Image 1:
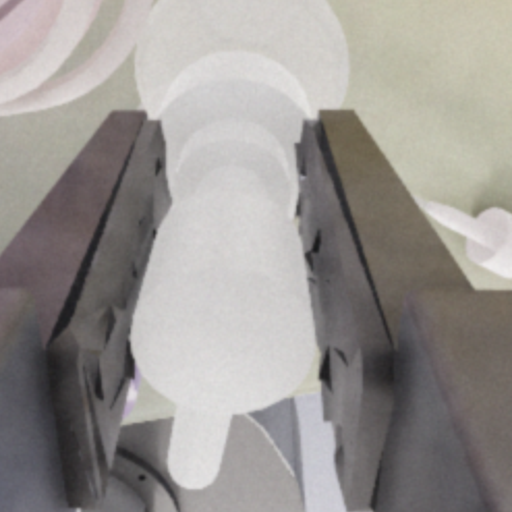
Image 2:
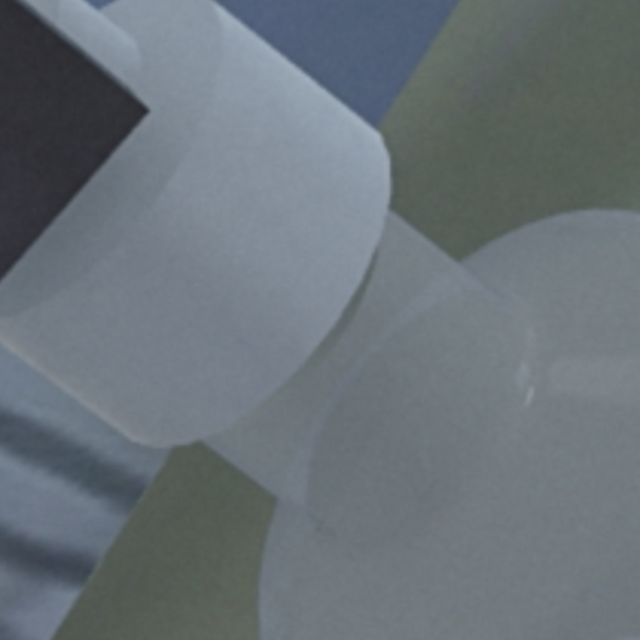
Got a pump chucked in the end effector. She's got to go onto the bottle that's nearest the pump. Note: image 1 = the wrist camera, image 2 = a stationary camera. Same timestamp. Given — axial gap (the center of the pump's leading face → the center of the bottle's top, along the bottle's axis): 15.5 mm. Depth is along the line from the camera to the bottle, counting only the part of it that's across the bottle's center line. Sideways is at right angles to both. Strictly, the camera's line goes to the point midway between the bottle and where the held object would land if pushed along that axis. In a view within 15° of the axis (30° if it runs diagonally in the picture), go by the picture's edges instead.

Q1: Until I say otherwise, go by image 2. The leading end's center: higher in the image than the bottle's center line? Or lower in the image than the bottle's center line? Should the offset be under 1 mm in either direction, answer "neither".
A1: neither

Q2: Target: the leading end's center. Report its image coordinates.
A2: (251, 283)

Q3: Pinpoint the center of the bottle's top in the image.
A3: (413, 416)

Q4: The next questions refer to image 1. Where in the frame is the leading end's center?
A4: (235, 122)

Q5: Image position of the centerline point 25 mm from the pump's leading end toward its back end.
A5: (229, 201)

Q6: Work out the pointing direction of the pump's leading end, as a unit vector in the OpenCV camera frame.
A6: [0.05, -0.38, 0.92]

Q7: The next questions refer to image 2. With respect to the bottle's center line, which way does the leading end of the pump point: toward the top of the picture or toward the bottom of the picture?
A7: down

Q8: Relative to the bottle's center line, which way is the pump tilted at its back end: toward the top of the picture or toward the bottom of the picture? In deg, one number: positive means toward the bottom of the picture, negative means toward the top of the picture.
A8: -2

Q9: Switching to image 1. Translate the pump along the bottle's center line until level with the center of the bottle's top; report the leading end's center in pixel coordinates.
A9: (239, 92)

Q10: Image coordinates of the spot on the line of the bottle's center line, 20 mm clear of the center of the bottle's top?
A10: (234, 130)

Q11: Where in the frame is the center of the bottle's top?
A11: (238, 90)

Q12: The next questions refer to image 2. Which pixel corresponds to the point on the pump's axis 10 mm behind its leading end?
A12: (144, 194)

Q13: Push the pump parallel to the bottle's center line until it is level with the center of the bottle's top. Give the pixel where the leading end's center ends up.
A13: (417, 410)
